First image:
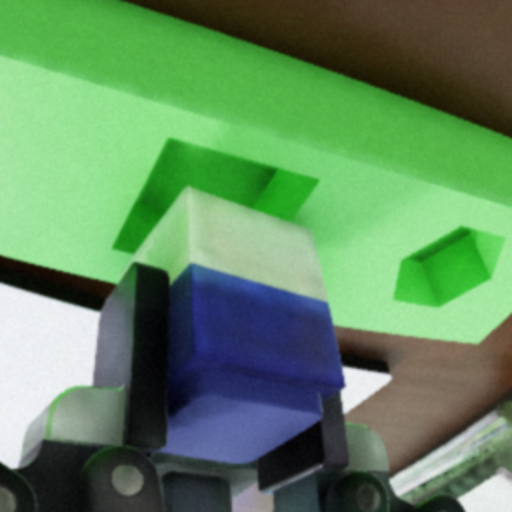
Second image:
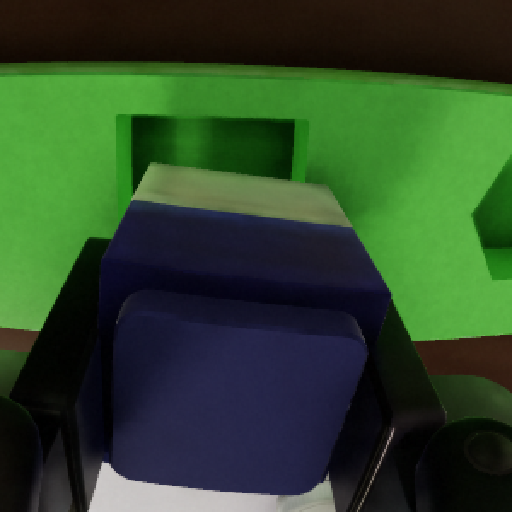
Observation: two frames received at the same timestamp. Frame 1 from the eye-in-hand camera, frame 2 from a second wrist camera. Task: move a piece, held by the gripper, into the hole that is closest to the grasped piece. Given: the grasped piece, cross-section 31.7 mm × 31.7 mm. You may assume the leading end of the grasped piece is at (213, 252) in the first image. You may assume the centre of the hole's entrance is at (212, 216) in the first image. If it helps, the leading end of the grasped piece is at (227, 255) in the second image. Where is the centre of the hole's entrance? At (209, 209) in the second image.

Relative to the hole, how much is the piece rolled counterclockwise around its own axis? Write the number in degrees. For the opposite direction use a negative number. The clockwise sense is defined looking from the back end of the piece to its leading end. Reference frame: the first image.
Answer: -6
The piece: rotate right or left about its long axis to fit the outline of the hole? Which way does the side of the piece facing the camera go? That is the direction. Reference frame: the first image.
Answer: left
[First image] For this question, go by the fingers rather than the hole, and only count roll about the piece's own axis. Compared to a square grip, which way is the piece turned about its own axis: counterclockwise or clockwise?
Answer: clockwise
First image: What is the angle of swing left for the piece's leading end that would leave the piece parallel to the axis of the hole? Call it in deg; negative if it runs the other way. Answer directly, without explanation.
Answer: +1
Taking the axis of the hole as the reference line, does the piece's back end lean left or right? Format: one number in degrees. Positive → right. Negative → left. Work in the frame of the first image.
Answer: -1
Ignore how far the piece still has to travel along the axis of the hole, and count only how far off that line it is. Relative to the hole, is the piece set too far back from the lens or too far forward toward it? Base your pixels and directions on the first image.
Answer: Too far back from the lens, 8.5 mm.
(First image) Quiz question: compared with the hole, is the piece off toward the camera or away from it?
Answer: Away from it
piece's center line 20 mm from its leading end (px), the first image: (220, 327)
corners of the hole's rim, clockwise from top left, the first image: (168, 137), (320, 179), (247, 279), (110, 248)
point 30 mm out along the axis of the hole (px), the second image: (205, 284)
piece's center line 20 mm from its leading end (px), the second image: (228, 311)
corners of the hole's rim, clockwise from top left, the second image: (115, 114), (309, 120), (294, 294), (120, 288)
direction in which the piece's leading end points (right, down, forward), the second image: [0.04, -0.28, 0.96]
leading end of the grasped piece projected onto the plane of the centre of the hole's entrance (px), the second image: (227, 248)
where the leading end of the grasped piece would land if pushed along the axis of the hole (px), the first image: (212, 242)
